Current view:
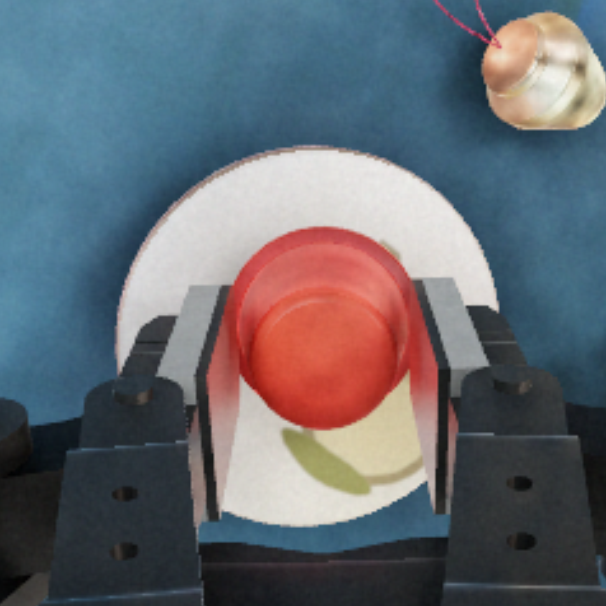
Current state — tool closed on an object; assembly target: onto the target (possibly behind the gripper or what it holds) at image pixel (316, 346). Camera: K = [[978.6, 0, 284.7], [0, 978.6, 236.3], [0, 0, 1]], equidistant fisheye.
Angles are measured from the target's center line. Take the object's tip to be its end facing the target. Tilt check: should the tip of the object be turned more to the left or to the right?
left

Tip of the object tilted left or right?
Right

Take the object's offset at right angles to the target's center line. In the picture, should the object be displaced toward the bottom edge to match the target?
Yes

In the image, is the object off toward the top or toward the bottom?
Top

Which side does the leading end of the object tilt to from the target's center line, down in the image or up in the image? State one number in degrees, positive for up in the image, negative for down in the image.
0

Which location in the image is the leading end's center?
(323, 322)

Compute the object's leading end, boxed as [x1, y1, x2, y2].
[226, 225, 420, 414]

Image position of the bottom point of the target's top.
(314, 527)

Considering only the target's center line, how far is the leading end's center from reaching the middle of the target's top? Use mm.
6.9 mm

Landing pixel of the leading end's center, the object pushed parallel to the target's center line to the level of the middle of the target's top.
(315, 314)
